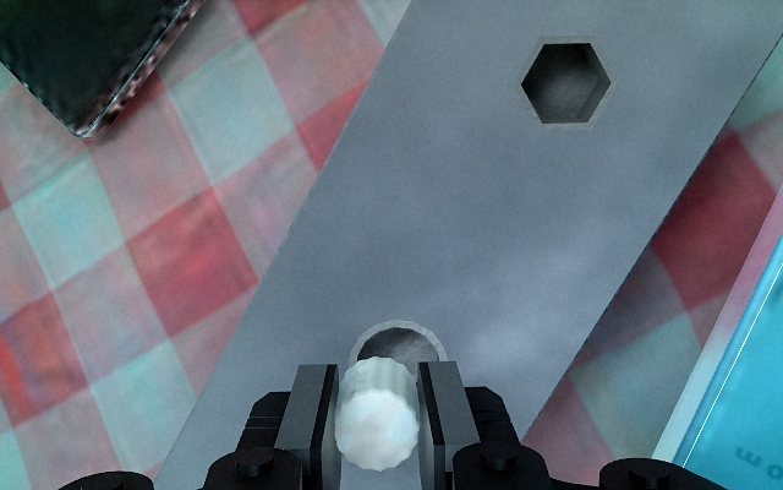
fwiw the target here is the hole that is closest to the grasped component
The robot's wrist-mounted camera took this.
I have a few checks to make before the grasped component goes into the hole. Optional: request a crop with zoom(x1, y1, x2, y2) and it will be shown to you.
zoom(280, 240, 490, 450)
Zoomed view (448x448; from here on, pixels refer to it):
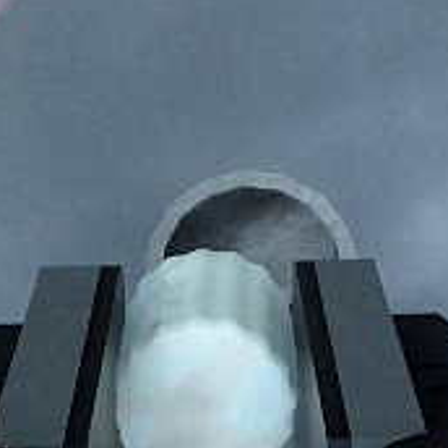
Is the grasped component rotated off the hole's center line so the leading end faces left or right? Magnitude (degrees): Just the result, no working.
0 deg
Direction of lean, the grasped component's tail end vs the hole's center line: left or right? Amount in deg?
0 deg
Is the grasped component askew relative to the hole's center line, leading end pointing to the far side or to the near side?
far side
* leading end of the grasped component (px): (209, 329)
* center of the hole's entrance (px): (251, 272)
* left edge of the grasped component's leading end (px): (123, 326)
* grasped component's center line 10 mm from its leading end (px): (206, 370)
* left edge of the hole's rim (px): (160, 268)
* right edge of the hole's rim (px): (342, 276)
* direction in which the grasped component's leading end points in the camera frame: [0.00, -0.16, 0.99]
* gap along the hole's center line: 14.3 mm
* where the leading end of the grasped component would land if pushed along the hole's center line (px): (213, 269)
